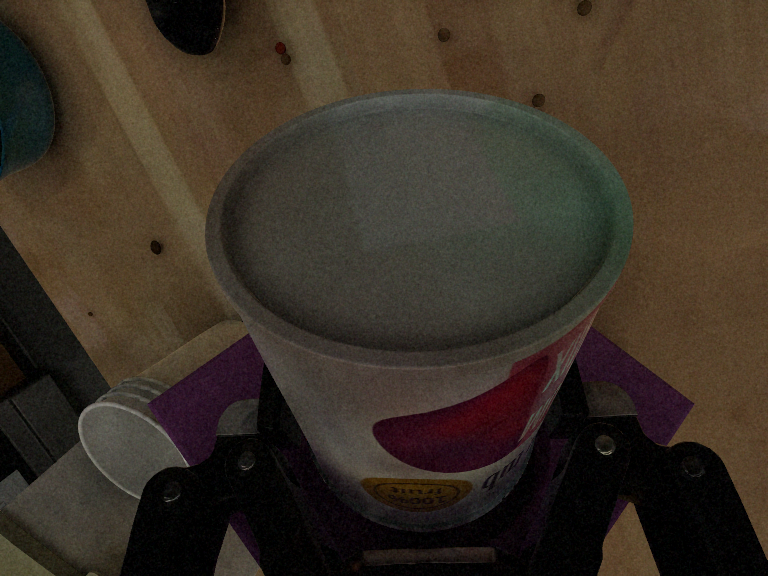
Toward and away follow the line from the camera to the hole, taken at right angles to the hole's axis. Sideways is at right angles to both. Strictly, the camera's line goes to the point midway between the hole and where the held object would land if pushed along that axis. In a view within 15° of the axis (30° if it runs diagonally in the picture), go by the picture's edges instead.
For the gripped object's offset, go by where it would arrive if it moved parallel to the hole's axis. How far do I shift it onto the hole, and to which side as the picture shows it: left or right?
11.3 mm to the right

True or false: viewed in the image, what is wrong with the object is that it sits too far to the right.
False

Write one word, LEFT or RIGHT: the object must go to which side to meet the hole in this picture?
RIGHT

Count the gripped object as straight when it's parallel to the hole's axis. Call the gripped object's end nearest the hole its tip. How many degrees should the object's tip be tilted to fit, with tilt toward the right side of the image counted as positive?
-8°

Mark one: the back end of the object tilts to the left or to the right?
left

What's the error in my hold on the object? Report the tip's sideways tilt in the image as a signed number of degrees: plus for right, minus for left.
8°

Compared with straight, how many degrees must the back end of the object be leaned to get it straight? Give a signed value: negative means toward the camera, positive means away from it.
-2°

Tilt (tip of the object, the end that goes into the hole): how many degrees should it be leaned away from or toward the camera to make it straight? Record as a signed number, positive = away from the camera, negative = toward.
2°

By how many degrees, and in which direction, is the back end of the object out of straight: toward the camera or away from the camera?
2°, away from the camera
